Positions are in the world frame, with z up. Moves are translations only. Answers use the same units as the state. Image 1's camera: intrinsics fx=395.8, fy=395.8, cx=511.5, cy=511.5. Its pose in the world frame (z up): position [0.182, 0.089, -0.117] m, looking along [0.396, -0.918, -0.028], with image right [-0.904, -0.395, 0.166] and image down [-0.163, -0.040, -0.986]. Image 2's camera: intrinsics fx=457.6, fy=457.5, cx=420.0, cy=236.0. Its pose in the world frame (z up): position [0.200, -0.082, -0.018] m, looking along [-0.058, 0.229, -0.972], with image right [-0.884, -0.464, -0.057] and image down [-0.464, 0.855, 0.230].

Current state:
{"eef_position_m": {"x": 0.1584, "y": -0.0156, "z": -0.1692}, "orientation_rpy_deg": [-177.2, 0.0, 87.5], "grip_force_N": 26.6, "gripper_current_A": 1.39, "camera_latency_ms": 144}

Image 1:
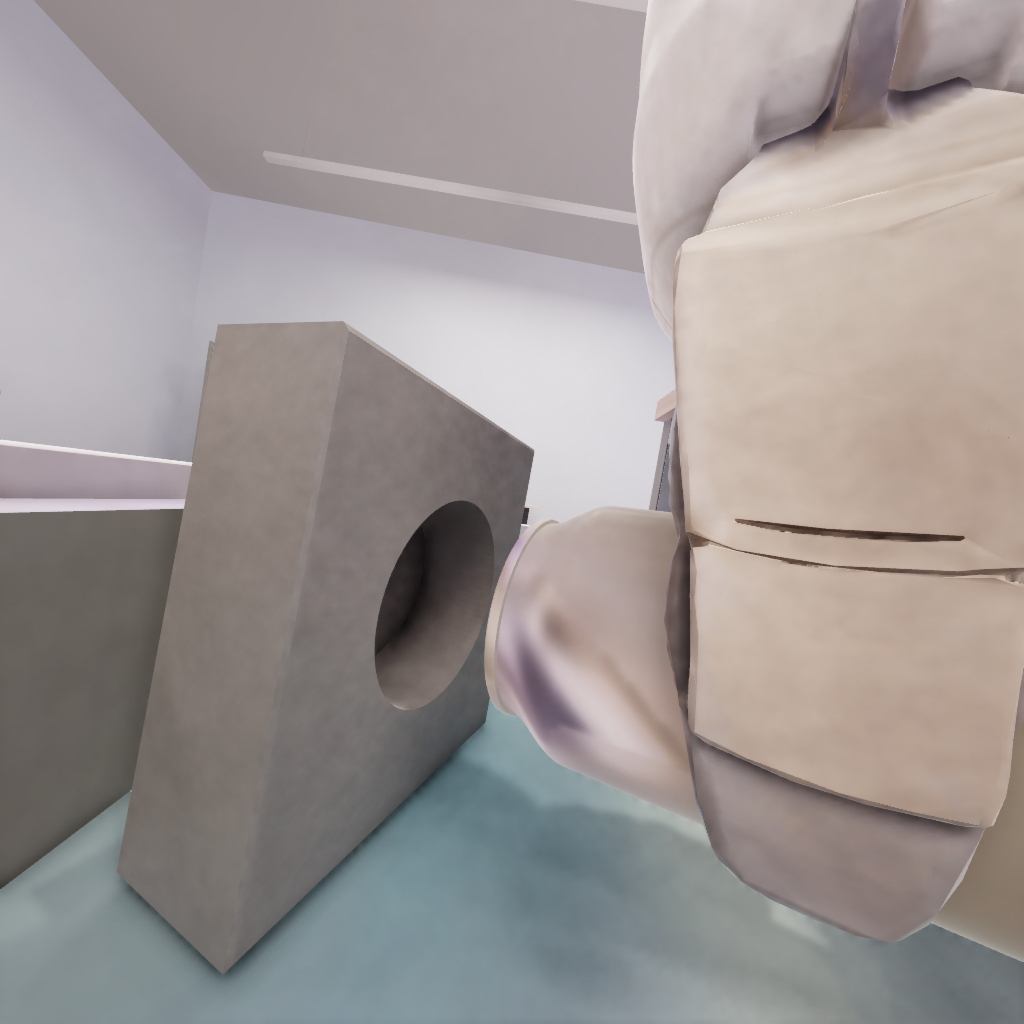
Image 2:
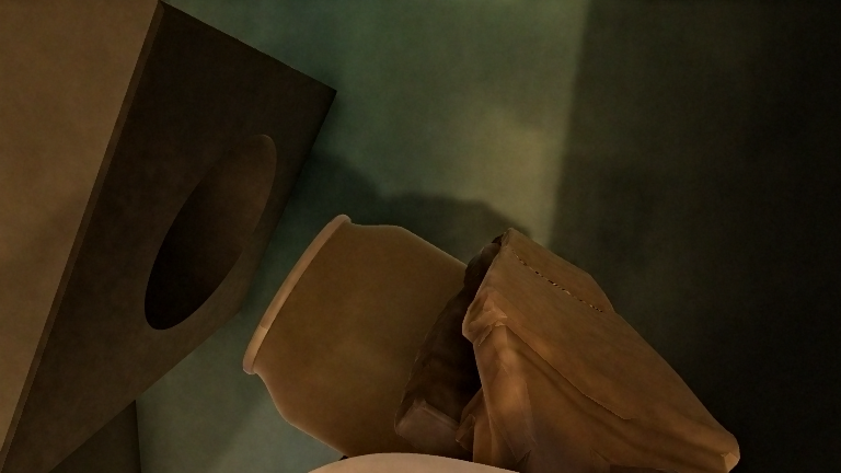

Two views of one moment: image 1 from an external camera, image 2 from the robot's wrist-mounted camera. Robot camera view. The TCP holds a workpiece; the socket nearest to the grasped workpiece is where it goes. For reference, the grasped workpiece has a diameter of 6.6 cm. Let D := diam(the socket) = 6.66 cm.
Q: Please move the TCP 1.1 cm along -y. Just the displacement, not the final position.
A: {"x": 0.0000, "y": -0.0110, "z": 0.0000}
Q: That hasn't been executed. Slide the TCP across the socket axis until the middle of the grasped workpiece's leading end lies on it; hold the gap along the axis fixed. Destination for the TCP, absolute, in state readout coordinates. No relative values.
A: {"x": 0.1585, "y": -0.0192, "z": -0.1745}
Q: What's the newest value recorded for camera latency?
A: 144 ms
